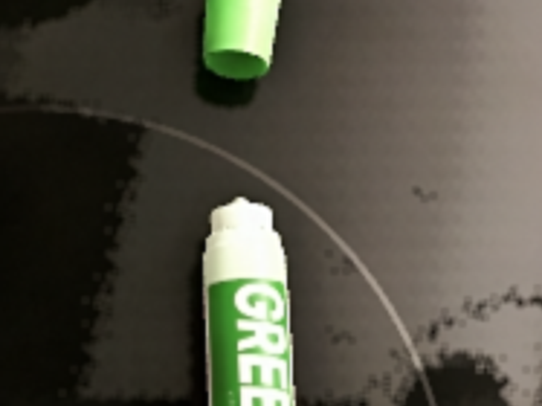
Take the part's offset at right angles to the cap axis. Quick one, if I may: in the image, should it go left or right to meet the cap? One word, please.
left

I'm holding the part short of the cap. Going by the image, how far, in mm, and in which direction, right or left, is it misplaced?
4.4 mm, right

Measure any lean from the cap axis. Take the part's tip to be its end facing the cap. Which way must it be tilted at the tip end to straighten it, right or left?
right

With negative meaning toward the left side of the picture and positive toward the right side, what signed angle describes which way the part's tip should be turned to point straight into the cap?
+10°

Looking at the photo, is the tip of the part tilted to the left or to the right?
To the left.

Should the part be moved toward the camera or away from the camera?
away from the camera

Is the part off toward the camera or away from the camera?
toward the camera

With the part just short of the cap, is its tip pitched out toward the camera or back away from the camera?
Back away from the camera

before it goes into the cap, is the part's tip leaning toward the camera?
no

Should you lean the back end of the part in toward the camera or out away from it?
away
